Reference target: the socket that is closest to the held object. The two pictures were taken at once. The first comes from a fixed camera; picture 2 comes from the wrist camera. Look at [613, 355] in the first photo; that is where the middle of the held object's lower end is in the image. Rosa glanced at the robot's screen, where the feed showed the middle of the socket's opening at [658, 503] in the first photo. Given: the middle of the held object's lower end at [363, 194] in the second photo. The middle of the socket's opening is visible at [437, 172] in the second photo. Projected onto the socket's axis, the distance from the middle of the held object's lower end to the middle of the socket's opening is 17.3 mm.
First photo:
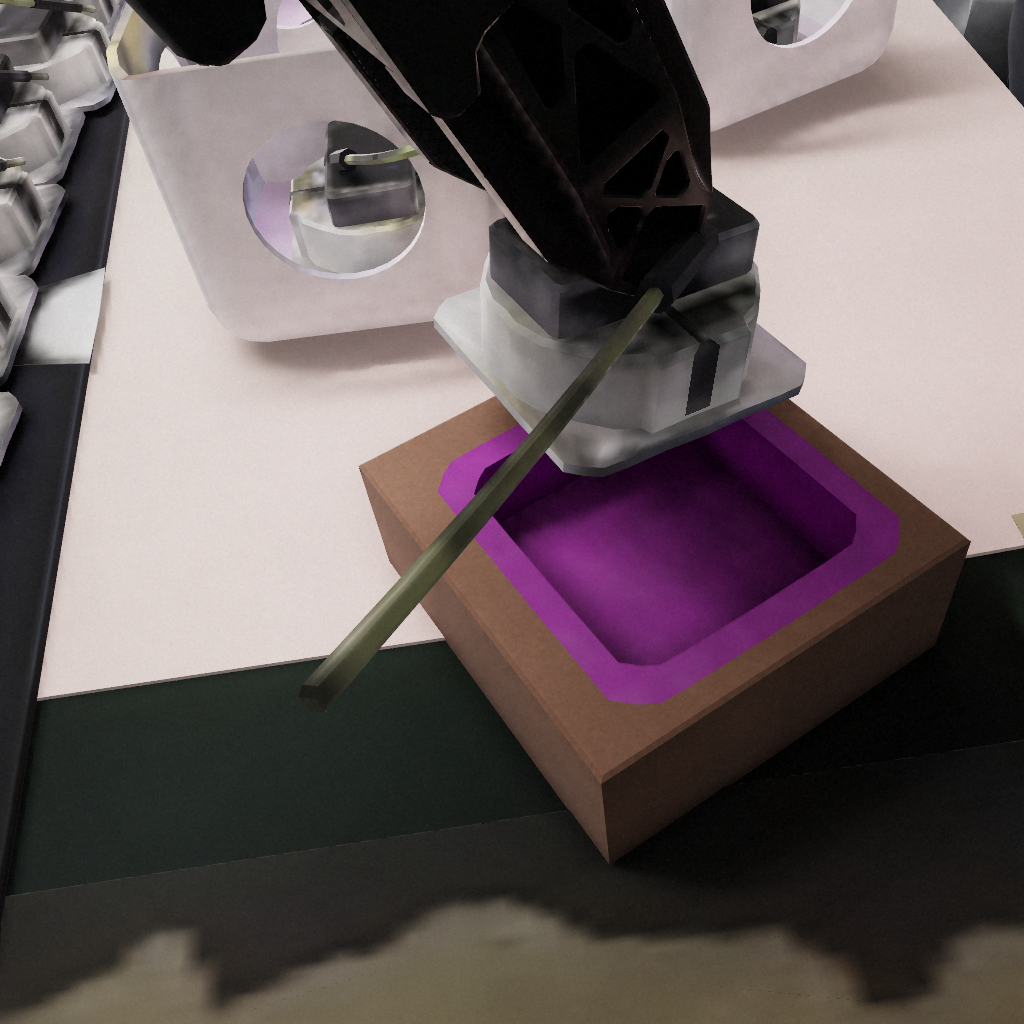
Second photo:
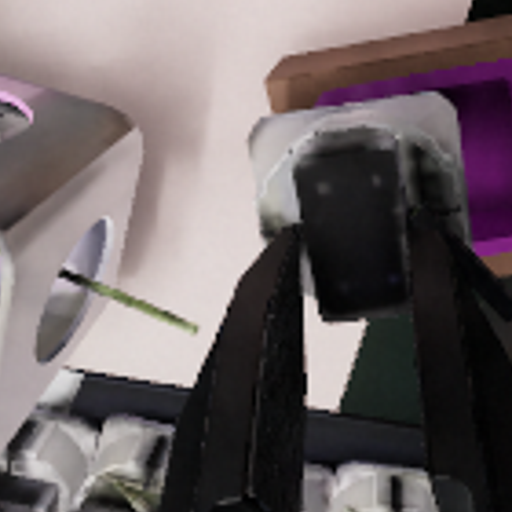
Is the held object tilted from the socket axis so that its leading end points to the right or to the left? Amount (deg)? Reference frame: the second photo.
0.1° right
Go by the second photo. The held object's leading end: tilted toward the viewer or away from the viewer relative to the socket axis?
away
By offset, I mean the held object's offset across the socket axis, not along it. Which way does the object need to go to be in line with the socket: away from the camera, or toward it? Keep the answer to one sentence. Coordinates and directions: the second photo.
It needs to go away from the camera.
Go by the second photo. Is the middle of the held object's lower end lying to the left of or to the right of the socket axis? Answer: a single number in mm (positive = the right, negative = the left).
-20.1
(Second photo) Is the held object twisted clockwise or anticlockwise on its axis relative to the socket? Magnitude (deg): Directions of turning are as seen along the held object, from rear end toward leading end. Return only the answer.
1.8° clockwise
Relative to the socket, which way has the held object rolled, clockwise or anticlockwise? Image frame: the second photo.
clockwise
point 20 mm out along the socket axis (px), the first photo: [657, 421]
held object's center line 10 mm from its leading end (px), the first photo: [617, 307]
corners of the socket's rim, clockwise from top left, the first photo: [460, 479], [676, 364], [876, 530], [634, 683]
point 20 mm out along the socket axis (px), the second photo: [444, 206]
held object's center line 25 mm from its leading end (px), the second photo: [358, 236]
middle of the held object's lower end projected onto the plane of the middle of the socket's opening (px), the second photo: [365, 166]
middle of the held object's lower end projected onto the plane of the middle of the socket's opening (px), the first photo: [617, 426]
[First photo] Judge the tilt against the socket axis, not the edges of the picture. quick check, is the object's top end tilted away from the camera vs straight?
yes
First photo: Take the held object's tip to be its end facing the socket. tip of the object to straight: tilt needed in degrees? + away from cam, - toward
+3.6°
